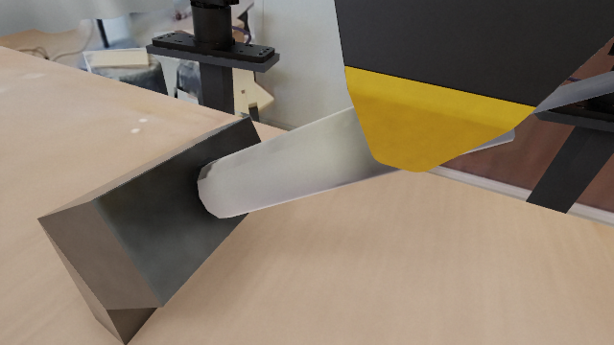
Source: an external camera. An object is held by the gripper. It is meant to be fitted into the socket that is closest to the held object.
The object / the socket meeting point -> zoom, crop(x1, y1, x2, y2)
crop(150, 30, 420, 300)
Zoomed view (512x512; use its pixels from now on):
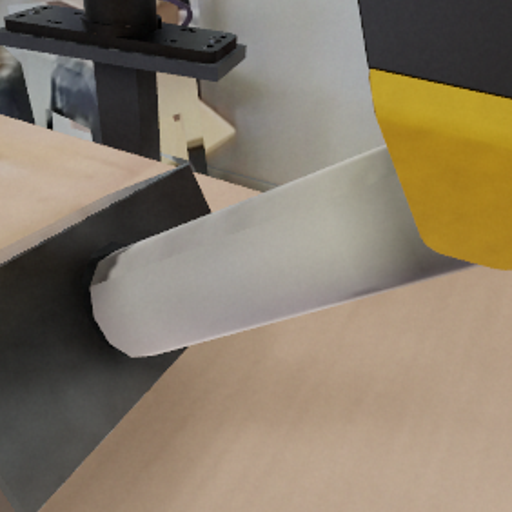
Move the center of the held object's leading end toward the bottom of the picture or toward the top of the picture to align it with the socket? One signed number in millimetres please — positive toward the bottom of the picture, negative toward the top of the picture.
-1.6
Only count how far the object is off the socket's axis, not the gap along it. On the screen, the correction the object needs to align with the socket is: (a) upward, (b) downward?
(a) upward
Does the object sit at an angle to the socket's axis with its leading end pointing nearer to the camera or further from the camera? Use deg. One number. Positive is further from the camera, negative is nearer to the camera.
1
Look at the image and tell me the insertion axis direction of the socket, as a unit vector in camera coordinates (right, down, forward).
[-0.87, 0.22, 0.44]
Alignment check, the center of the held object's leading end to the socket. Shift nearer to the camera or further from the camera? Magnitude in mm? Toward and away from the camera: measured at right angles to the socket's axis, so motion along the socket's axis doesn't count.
Nearer, 0.3 mm
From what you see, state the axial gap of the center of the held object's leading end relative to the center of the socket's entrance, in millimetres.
0.7 mm
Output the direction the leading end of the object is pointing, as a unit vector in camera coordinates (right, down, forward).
[-0.85, 0.26, 0.46]
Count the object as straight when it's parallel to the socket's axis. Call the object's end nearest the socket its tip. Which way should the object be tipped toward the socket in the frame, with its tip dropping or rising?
rising
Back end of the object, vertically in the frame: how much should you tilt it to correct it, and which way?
2°, down
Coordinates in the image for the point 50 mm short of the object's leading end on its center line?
(309,245)
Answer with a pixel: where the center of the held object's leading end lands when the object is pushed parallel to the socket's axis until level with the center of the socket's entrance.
(131,304)
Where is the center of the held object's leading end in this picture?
(133,303)
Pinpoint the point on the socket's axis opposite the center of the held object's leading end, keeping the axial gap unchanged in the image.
(131,297)
